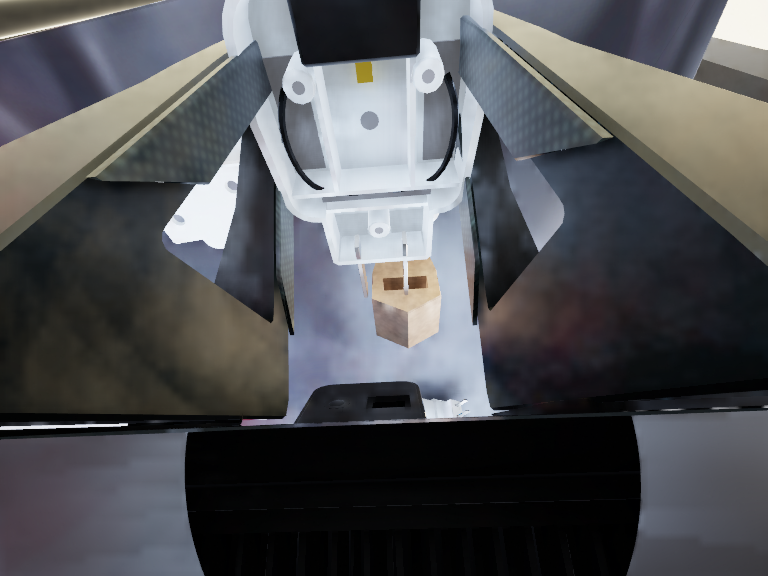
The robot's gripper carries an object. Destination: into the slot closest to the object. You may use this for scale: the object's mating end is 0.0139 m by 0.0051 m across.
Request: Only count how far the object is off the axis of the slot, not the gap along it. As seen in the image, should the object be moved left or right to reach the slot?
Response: Right
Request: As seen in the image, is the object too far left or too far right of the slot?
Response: Too far left
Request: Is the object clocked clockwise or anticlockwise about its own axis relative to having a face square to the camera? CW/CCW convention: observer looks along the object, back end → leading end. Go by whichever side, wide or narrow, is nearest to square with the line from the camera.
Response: clockwise
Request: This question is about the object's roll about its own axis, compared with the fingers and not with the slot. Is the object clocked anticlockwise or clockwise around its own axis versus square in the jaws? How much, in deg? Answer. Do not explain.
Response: anticlockwise, 1 degree
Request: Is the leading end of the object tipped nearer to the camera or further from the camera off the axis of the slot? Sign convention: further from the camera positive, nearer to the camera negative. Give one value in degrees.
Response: 7
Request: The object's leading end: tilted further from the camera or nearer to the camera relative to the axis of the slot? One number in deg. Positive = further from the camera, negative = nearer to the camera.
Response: 7
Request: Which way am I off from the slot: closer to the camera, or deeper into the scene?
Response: Closer to the camera.
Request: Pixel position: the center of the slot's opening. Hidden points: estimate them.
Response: (405, 283)
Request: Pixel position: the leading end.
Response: (385, 290)
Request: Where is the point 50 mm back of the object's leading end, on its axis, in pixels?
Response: (369, 136)
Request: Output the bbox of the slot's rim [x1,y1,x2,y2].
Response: [382, 275, 428, 290]
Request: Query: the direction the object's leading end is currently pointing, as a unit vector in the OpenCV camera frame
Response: [0.07, 0.61, 0.79]
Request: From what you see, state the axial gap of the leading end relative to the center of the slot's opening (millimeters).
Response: 1.0 mm
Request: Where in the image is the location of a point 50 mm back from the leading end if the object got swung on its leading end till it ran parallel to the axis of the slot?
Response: (371, 124)
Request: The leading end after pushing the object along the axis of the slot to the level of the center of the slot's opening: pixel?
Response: (386, 292)
